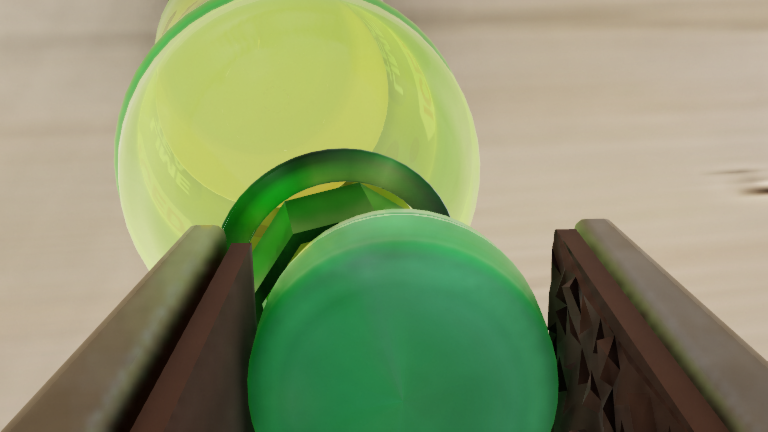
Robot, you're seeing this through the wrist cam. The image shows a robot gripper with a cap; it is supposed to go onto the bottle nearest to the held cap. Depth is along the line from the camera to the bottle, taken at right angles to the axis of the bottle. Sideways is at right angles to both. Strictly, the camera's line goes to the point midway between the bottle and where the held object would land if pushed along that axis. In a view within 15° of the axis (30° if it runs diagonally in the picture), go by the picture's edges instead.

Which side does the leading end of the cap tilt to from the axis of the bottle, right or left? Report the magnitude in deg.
right, 9°
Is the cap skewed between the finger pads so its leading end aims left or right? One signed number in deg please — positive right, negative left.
1
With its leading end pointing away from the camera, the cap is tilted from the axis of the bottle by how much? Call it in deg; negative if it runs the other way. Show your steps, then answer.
Leading end at (400, 337)
10 mm back along its center line: (402, 376)
If it were straight, that would be at (422, 384)
The difference has a component of 14.2 px toward the camera
At about 8.69 px/mm, that's 14.2 / 8.69 = 1.6 mm
Its back end leans asin(1.6 / 10) = 9° that way, so its leading end points away from the camera
So: 9
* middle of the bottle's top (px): (356, 313)
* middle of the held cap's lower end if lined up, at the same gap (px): (366, 341)
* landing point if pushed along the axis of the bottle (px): (388, 309)
